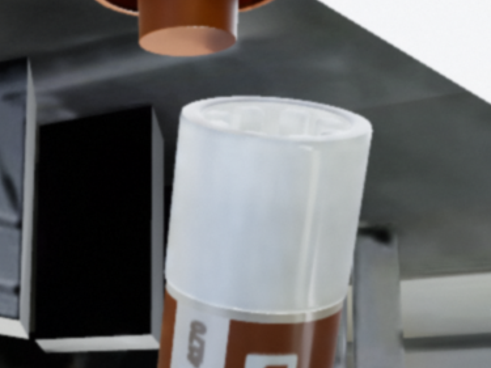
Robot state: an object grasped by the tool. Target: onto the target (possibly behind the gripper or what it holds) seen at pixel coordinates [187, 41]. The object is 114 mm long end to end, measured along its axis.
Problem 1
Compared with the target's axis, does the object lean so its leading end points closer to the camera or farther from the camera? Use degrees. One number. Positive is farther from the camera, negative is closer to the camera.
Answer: -27
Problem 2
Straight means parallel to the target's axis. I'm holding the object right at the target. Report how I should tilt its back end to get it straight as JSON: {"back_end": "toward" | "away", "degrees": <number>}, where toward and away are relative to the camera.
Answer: {"back_end": "toward", "degrees": 27}
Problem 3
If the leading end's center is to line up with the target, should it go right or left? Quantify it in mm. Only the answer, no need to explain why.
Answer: 8 mm left
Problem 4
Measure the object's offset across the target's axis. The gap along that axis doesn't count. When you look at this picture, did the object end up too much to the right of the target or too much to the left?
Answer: right
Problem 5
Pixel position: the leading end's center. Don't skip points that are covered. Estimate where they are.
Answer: (275, 116)
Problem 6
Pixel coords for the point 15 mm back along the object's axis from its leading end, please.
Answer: (256, 268)
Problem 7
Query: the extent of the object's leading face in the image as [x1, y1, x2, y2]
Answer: [180, 95, 372, 140]
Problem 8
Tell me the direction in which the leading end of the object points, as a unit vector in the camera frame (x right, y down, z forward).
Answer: [0.04, -0.90, -0.43]
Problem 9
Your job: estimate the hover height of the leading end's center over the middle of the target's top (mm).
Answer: 7
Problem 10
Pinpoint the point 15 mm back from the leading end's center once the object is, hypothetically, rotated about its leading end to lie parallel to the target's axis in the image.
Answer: (275, 275)
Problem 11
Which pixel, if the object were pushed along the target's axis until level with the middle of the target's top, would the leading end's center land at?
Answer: (276, 38)
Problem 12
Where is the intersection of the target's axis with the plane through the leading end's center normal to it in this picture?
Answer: (187, 118)
